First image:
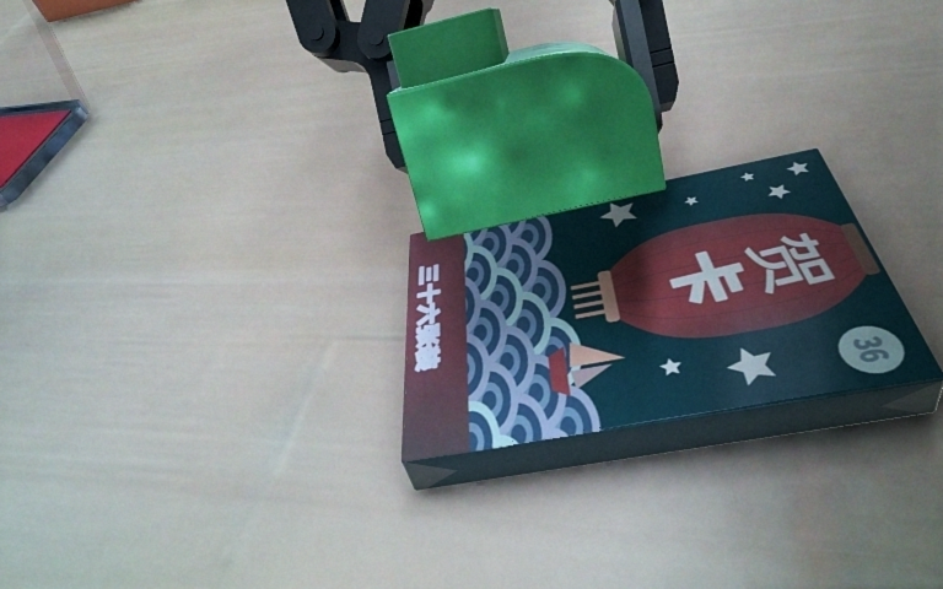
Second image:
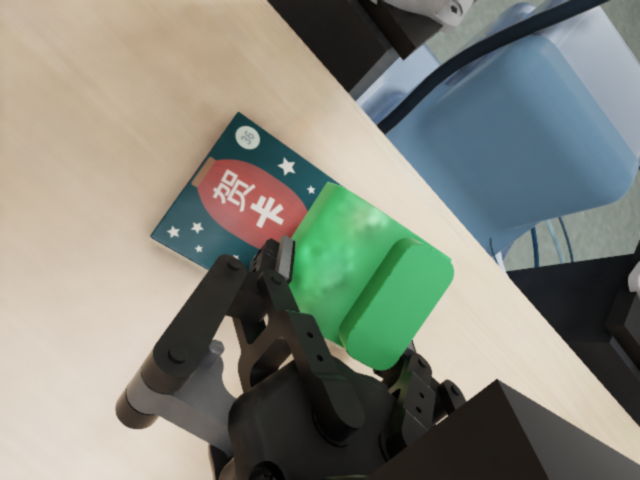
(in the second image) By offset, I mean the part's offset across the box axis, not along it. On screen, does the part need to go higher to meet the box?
Yes
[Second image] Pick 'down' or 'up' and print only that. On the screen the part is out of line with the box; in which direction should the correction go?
up
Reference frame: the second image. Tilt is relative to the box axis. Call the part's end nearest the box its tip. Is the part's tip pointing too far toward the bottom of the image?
No
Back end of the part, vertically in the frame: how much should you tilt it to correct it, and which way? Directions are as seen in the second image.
16°, up
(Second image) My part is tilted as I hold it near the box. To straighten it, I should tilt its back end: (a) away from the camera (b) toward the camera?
a
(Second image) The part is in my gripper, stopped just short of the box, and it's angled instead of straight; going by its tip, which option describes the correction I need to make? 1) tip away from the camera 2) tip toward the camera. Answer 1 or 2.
2
